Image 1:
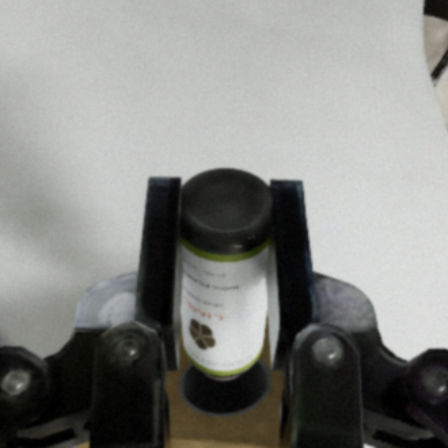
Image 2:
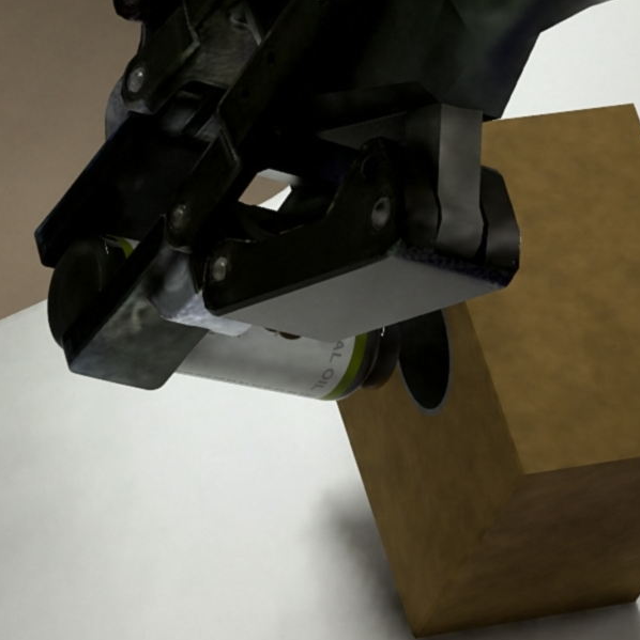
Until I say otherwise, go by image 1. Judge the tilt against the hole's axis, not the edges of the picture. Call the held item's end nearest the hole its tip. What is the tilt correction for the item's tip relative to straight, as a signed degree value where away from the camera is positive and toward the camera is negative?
-20.0°

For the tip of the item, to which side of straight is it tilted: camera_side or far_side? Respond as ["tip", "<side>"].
["tip", "far_side"]

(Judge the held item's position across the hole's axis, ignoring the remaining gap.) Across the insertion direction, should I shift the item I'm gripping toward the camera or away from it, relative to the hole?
I should shift it toward the camera.

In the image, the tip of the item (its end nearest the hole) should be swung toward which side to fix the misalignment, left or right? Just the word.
right

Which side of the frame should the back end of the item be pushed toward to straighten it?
Left

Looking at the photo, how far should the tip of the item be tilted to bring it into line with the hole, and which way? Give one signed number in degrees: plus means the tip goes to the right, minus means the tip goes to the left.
3.5°
